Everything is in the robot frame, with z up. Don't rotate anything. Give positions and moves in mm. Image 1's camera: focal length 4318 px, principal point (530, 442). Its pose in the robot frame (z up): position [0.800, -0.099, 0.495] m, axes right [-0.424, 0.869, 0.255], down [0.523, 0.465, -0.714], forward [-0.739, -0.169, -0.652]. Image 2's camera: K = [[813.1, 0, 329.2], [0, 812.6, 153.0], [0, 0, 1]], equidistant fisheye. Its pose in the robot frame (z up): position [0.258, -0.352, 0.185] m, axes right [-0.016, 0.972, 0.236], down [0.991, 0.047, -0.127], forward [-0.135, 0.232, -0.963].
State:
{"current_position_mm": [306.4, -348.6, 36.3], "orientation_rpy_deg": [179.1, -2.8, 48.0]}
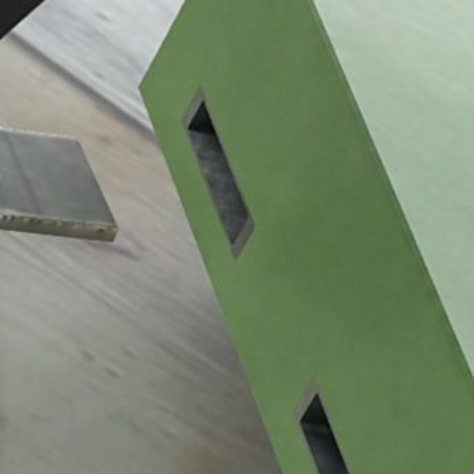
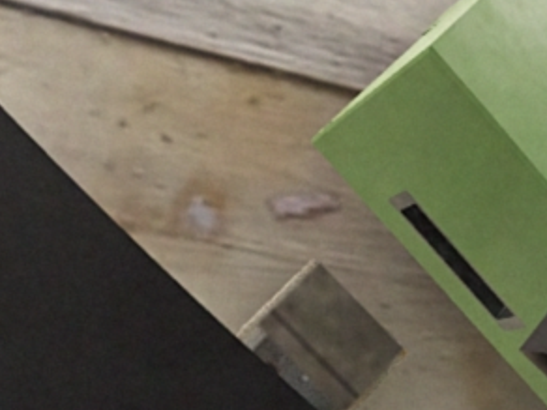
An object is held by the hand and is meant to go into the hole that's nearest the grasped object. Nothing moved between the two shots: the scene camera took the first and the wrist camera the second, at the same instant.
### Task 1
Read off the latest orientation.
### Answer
[179.1, -2.8, 48.0]
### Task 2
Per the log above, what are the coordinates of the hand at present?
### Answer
[306.4, -348.6, 36.3]
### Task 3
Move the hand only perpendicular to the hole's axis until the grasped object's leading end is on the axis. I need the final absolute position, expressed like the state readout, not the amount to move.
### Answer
[308.5, -342.5, 48.8]
